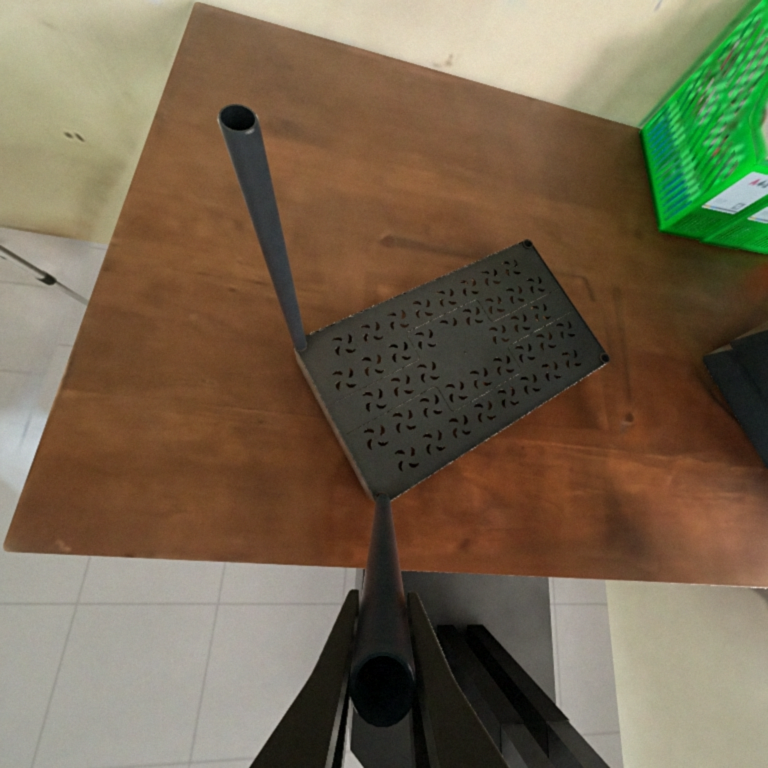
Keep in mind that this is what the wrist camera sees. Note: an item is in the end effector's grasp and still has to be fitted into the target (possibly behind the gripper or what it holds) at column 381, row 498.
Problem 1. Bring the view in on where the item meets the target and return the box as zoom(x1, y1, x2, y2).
zoom(340, 440, 440, 540)
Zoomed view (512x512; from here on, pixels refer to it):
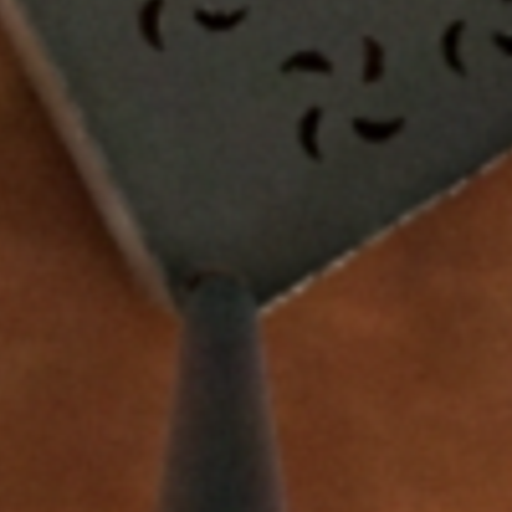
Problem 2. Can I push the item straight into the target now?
No. Tilt the item's rear end 9 deg to the right, pivoting on its leading end. Move the item 1.0 mm to the left and 0.7 mm toward the top of the picture. Then slide it straight in.
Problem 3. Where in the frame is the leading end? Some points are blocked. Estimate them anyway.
[220, 305]
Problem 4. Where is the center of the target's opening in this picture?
[213, 299]
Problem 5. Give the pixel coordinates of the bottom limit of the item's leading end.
[220, 335]
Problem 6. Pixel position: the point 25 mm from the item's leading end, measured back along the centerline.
[220, 324]
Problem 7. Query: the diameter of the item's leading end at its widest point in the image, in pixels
61 px
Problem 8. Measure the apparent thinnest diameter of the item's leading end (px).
57 px
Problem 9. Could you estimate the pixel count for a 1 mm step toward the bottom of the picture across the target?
4.8
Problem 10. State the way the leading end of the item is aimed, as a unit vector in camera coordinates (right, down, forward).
[0.00, 0.21, 0.98]
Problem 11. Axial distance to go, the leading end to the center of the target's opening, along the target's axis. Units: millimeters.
Can't tell exactly when looking along the axis: probably 0 to 31 mm. A look from the side would help.
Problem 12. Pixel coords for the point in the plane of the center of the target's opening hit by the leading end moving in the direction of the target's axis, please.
[218, 303]
